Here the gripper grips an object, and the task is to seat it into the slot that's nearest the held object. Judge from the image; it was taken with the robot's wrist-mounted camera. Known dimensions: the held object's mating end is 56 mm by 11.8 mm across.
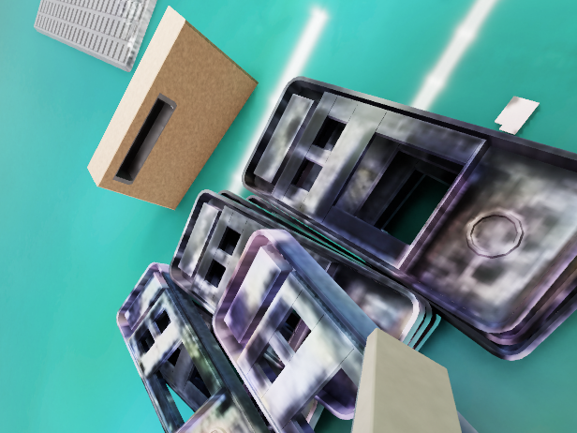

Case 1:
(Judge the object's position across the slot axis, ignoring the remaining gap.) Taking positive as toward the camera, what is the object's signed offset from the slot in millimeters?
+22 mm

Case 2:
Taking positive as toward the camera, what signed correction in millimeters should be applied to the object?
-22 mm

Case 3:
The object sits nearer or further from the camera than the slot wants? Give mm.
Nearer, 22 mm.

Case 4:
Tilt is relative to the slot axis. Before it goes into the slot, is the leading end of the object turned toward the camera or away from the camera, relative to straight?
away

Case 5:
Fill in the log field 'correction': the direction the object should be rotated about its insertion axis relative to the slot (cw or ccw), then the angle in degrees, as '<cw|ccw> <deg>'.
cw 16

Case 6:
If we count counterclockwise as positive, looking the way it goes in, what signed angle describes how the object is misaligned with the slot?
16°

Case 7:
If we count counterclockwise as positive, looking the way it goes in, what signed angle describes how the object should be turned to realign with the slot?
-16°
